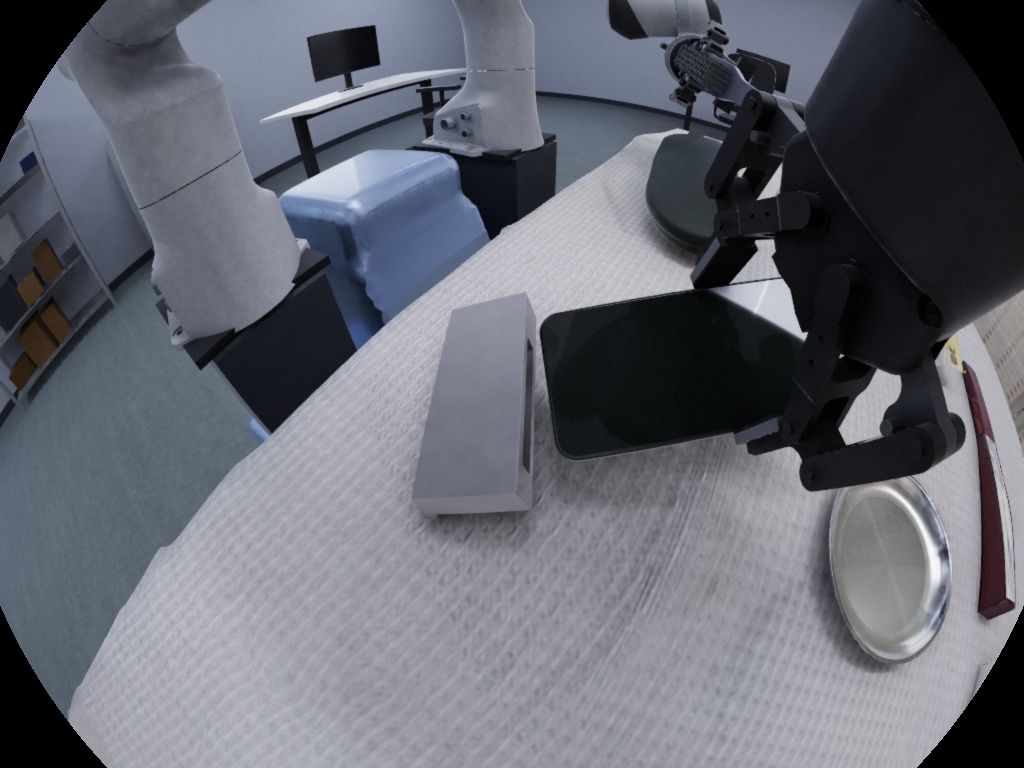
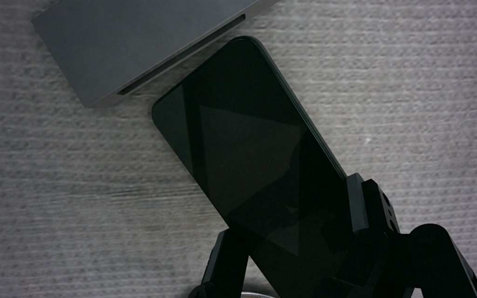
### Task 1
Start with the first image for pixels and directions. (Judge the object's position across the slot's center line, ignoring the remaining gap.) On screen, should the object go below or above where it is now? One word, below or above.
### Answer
below
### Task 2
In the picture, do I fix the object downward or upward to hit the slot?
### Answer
Fix it downward in the picture.
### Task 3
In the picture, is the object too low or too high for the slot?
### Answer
It's too high in the picture.
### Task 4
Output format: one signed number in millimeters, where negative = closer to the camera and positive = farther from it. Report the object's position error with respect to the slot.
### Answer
-2.9
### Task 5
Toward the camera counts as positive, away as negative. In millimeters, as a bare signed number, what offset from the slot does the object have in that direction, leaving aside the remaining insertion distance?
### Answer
2.9
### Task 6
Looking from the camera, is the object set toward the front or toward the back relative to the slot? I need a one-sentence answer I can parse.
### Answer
It is set toward the front.
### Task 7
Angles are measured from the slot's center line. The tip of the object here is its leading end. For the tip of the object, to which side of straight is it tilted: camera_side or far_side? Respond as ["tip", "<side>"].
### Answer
["tip", "camera_side"]
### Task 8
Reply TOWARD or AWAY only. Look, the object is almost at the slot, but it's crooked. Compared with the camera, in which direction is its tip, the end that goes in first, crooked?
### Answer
TOWARD
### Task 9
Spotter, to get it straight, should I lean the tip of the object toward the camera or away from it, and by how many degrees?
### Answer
Away from the camera, 6°
